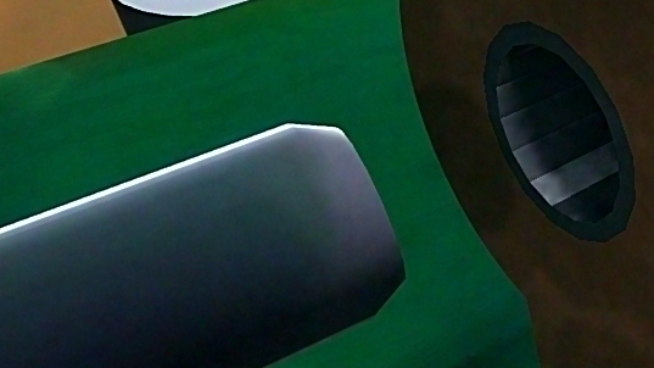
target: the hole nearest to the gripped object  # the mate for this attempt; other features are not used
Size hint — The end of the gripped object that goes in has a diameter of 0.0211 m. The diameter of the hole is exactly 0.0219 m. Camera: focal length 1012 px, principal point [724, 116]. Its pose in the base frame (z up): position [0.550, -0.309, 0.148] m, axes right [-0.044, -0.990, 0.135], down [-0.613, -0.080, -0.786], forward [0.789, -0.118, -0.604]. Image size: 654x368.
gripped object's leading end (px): [369, 206]
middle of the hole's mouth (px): [555, 135]
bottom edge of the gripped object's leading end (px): [406, 290]
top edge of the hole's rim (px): [512, 46]
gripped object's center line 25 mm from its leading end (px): [104, 316]
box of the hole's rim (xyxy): [496, 44, 619, 222]
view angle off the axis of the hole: 60°
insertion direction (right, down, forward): [0.68, -0.37, 0.63]
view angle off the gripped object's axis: 82°
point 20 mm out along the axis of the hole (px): [400, 209]
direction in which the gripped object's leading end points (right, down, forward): [0.81, -0.36, 0.47]
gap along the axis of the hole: 21.6 mm
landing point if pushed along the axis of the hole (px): [536, 128]
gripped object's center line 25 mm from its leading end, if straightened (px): [110, 326]

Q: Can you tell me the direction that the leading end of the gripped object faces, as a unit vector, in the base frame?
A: [0.56, -0.82, 0.11]

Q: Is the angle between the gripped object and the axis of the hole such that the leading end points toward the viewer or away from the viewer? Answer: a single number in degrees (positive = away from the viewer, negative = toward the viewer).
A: -11

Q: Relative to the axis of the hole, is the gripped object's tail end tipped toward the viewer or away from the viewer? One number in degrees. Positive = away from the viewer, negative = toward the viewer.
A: +11

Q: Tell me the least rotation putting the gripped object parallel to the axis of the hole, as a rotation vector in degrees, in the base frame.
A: [5, 5, 10]

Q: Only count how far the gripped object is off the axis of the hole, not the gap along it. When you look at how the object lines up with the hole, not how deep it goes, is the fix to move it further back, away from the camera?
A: No

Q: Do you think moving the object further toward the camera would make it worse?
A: No

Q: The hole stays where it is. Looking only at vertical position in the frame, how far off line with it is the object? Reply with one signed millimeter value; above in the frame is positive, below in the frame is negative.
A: +1.7 mm

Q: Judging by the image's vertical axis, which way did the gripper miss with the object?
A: Up
